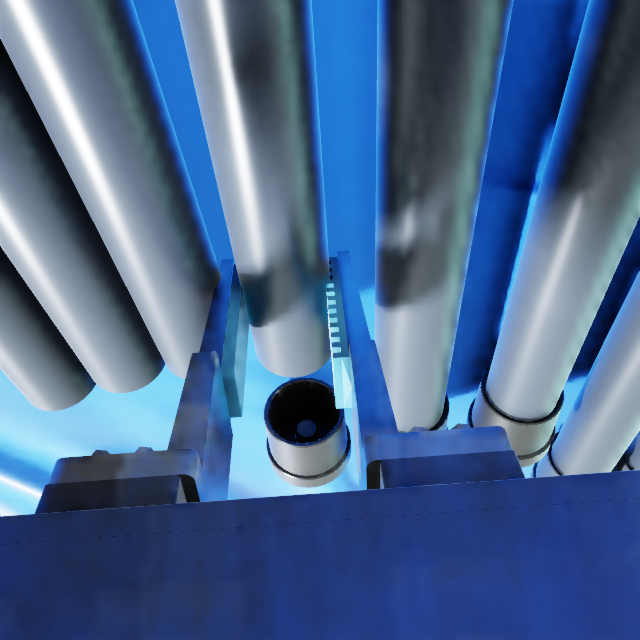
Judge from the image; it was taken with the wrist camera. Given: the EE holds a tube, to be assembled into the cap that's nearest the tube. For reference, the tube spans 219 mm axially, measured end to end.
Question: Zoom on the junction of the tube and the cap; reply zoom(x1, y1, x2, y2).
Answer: zoom(120, 160, 500, 540)
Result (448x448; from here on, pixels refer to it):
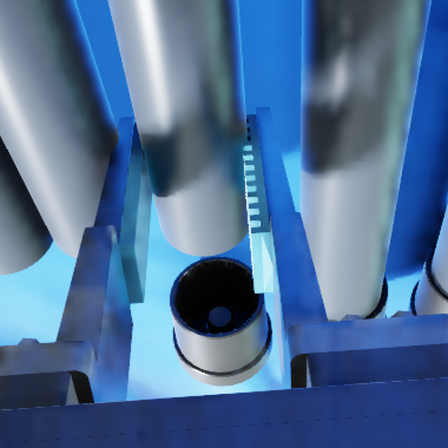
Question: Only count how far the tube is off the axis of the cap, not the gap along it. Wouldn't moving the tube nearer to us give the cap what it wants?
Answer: Yes
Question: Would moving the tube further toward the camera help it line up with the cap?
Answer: Yes
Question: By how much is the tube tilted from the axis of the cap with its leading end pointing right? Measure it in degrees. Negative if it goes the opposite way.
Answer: 0
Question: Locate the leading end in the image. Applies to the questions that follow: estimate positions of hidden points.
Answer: [206, 218]
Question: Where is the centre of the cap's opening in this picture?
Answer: [216, 295]
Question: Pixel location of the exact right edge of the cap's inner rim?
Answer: [258, 288]
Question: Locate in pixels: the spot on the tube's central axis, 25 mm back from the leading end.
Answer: [197, 159]
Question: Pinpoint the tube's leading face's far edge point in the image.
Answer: [200, 182]
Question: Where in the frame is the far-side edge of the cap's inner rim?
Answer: [211, 260]
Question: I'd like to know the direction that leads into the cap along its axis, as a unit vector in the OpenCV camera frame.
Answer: [0.06, 0.61, 0.79]
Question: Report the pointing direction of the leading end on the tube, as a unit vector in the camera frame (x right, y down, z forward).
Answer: [0.06, 0.61, 0.79]
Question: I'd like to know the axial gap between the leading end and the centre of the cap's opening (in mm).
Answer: 38
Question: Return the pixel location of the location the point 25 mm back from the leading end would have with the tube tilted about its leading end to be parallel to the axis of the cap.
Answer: [197, 158]
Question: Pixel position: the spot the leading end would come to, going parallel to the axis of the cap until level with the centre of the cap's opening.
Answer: [217, 290]
